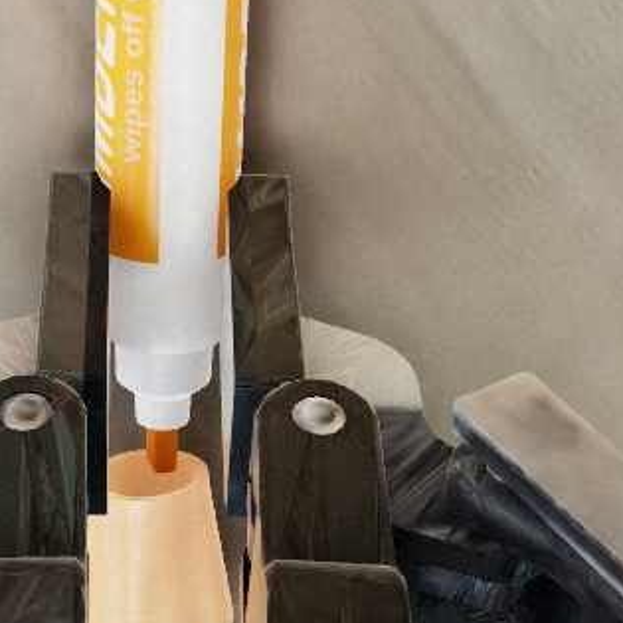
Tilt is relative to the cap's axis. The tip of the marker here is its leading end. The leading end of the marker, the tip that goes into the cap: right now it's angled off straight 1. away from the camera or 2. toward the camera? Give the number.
1

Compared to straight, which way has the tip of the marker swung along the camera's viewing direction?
Away from the camera

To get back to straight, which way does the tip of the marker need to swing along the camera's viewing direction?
Toward the camera

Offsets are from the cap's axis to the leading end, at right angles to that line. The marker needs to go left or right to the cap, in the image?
Left

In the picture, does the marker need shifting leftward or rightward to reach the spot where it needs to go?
It needs shifting leftward.

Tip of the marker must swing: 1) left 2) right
2

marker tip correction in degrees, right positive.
5

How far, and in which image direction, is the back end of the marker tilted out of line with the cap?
5° to the right
